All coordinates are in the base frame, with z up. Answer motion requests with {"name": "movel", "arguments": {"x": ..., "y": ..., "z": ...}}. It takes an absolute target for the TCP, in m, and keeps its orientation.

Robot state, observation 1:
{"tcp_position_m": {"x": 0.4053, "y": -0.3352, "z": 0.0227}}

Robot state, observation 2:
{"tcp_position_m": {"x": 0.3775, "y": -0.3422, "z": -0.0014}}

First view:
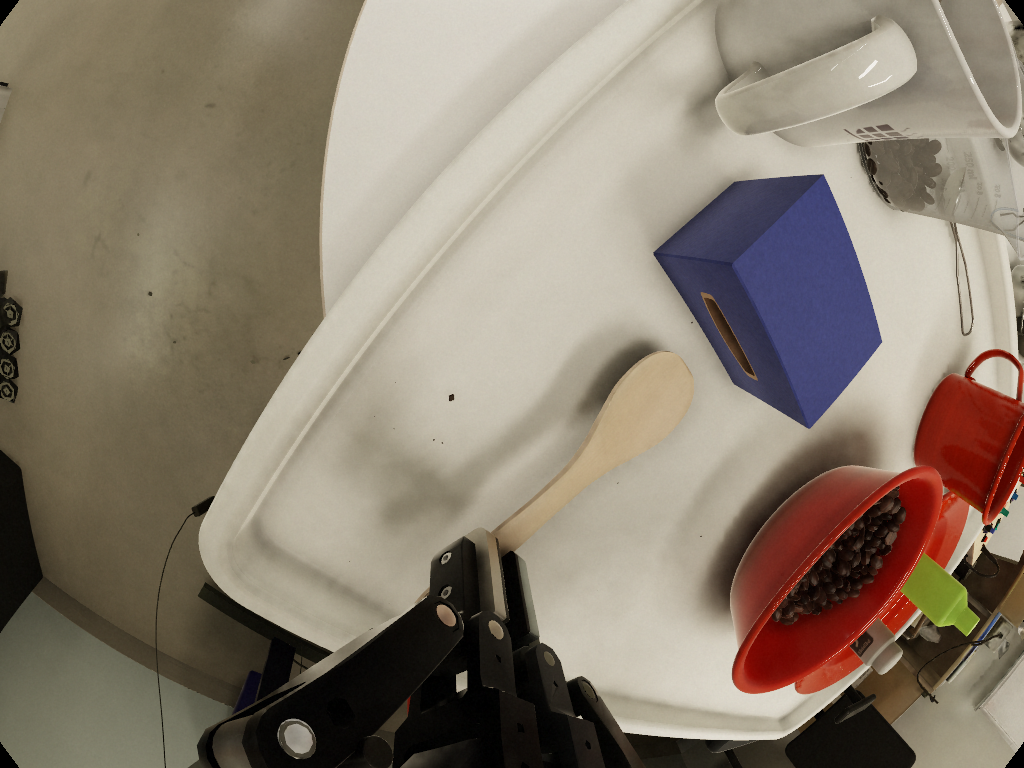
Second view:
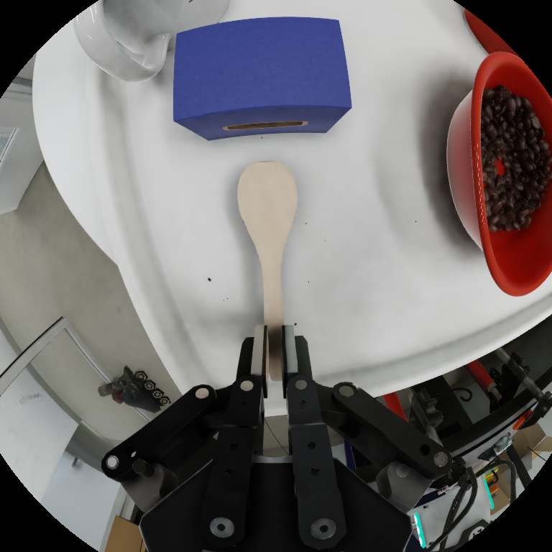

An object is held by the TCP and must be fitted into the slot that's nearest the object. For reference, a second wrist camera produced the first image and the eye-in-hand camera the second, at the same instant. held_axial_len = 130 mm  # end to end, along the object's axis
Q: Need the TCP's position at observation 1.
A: {"x": 0.4053, "y": -0.3352, "z": 0.0227}
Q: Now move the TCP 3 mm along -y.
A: {"name": "movel", "arguments": {"x": 0.3775, "y": -0.3452, "z": -0.0014}}
